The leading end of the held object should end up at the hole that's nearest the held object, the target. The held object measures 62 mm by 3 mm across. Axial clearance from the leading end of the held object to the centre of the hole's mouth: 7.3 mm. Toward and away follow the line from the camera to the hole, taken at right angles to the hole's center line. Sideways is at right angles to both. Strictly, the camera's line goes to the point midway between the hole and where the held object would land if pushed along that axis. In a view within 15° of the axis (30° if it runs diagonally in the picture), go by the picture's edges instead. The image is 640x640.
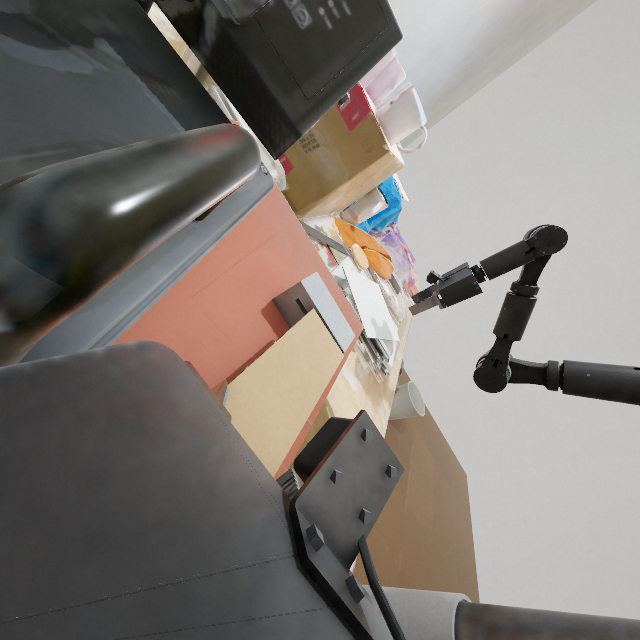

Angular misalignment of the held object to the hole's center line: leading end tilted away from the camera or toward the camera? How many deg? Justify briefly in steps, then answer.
Leading end at (328, 332)
50 mm back along its center line: (310, 355)
If it were straight, that would be at (309, 354)
The difference has a component of 0.1 px away from the camera
At about 0.87 px/mm, that's 0.1 / 0.87 = 0.1 mm
Its rear end leans asin(0.1 / 50) = 0° that way
=> 0°
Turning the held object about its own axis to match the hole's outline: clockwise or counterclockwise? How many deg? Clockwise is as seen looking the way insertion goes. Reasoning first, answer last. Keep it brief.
Across its leading end, its midline runs from (312, 308) to (343, 356)
Matched to the hole, that would run from (312, 308) to (342, 356)
So it's rolled about 1° counterclockwise
=> clockwise, 1°
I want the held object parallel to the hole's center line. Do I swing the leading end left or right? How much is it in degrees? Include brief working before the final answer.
Leading end at (328, 332)
50 mm back along its center line: (310, 355)
If it were straight, that would be at (309, 354)
The difference has a component of 0.6 px right
At about 1.09 px/mm, that's 0.6 / 1.09 = 0.6 mm
Its rear end leans asin(0.6 / 50) = 1° that way, so its leading end points left
=> right, 1°
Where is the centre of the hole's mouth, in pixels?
(312, 323)
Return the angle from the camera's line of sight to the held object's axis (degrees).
32°
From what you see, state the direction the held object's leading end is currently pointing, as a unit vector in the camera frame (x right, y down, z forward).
[0.36, -0.37, 0.86]
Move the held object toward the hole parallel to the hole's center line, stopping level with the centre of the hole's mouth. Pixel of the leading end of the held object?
(330, 330)
